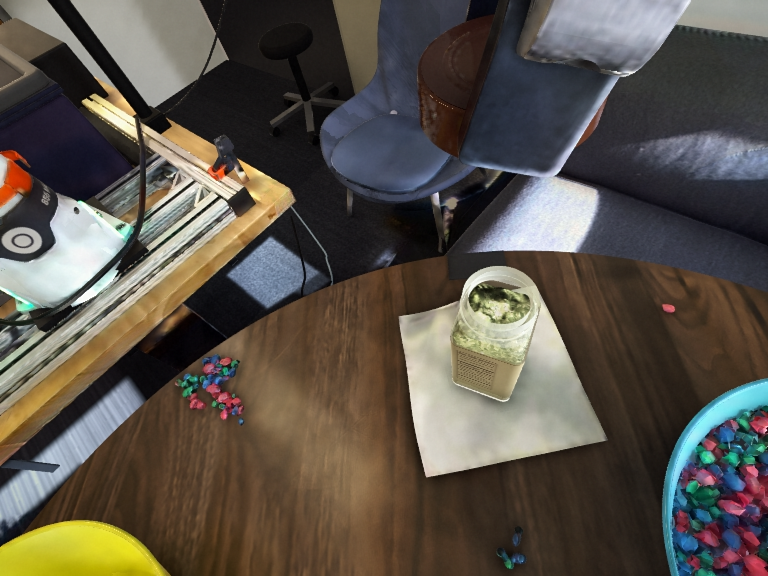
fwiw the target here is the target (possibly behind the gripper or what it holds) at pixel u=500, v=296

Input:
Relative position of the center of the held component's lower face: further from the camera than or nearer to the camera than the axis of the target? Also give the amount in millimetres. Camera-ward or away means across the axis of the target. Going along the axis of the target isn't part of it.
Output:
8.1 mm nearer

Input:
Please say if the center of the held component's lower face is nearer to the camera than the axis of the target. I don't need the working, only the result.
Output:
yes
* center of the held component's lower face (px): (505, 106)
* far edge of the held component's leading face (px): (514, 57)
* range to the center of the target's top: 19.6 cm
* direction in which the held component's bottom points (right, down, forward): [0.14, 0.50, 0.85]
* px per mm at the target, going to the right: 2.1
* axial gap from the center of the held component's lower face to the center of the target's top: 107.9 mm
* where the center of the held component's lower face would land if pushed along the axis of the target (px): (482, 307)
